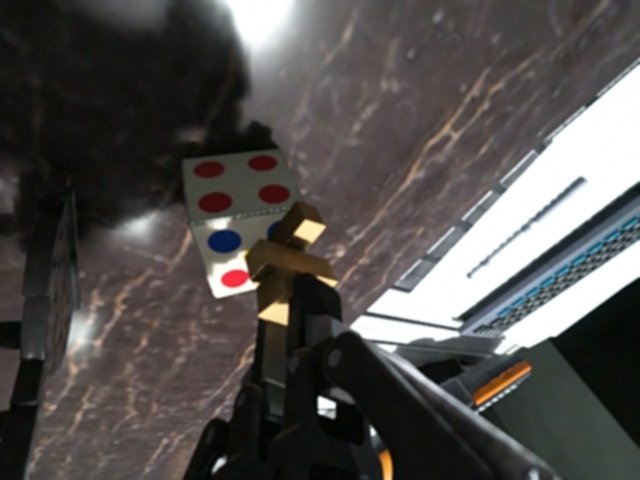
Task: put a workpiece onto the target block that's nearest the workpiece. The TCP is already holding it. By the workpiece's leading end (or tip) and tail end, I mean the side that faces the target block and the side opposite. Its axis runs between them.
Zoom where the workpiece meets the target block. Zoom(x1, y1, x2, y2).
zoom(200, 200, 370, 370)
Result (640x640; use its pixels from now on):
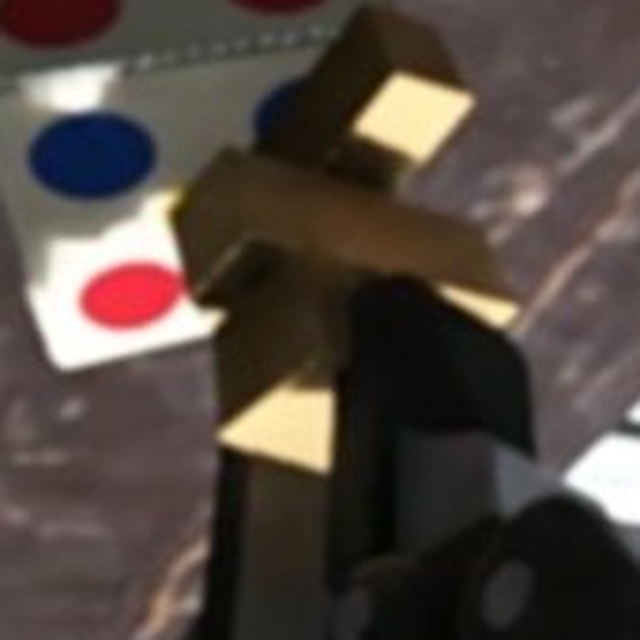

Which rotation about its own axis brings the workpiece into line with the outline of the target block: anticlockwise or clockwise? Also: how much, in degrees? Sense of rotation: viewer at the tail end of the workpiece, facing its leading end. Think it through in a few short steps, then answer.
Across its leading end, its midline runs from [314, 377] to [422, 301]
Matched to the target block, that would run from [323, 380] to [412, 297]
So it's rolled about 10° clockwise
So: Anticlockwise, 10°

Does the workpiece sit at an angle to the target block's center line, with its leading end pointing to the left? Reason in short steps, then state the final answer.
Leading end at [367, 340]
10 mm back along its center line: [379, 411]
If it were straight, that would be at [390, 408]
The difference has a component of 11.2 px to the left
At about 8.82 px/mm, that's 11.2 / 8.82 = 1.3 mm
Its tail end leans asin(1.3 / 10) = 7° that way, so its leading end points to the right
So: No
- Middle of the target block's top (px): [362, 308]
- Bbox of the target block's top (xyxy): [183, 232, 521, 371]
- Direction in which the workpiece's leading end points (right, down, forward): [-0.18, -0.71, 0.68]
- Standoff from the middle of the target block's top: 2.8 mm
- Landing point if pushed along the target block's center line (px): [361, 322]
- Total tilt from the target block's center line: 7°
